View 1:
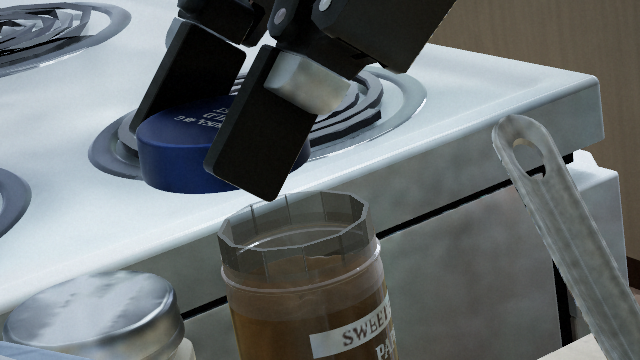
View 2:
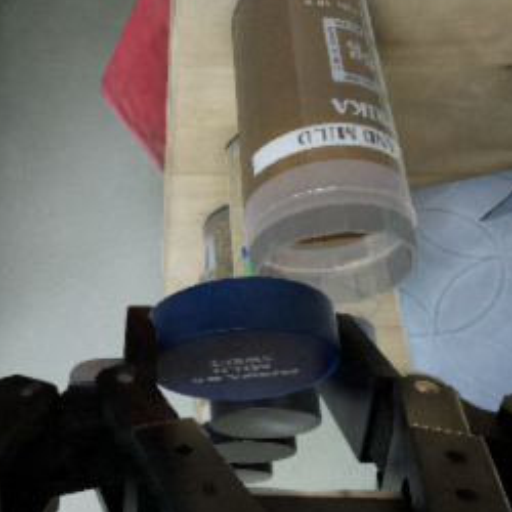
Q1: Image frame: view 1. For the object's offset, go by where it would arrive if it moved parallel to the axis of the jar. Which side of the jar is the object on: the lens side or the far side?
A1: the far side
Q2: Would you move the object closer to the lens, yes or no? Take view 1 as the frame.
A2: Yes
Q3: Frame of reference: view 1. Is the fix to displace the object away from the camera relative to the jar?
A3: No
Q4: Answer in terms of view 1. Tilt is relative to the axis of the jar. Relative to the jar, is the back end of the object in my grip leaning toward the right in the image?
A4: Yes
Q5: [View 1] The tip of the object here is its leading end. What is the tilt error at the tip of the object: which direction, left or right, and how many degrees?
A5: Left, 2°
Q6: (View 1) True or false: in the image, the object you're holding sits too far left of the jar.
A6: True
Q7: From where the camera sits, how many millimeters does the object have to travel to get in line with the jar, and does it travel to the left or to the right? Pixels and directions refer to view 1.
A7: 15.3 mm, to the right
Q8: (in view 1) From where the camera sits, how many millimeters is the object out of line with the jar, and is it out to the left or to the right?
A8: 15.3 mm, to the left
